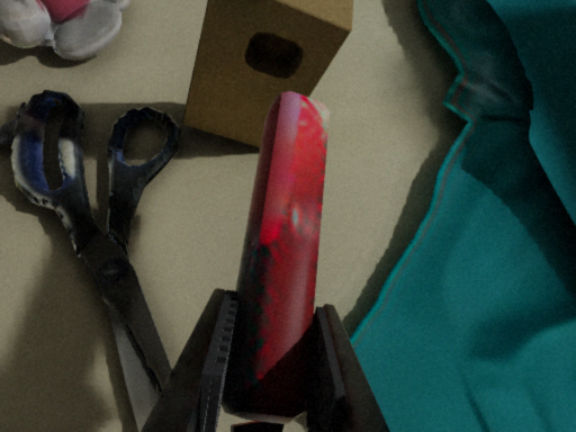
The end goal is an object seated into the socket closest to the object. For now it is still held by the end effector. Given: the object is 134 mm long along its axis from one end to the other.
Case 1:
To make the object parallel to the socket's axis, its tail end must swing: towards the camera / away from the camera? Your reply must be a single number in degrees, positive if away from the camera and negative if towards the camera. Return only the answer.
+1

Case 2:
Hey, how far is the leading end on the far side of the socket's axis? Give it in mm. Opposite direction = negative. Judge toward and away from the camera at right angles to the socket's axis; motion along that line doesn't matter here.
-6.4

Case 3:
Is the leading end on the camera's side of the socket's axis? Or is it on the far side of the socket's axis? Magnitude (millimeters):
6.4 mm to the camera's side

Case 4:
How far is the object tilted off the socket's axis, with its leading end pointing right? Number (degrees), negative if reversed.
0
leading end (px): (299, 107)
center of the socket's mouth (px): (273, 56)
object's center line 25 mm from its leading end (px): (291, 163)
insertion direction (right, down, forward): [0.11, -0.90, 0.42]
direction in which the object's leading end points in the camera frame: [0.11, -0.89, 0.44]

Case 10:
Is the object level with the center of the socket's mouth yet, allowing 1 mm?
no
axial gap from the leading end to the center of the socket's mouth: 29.8 mm
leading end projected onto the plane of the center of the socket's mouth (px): (305, 49)
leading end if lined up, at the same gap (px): (264, 113)
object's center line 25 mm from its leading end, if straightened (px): (292, 164)
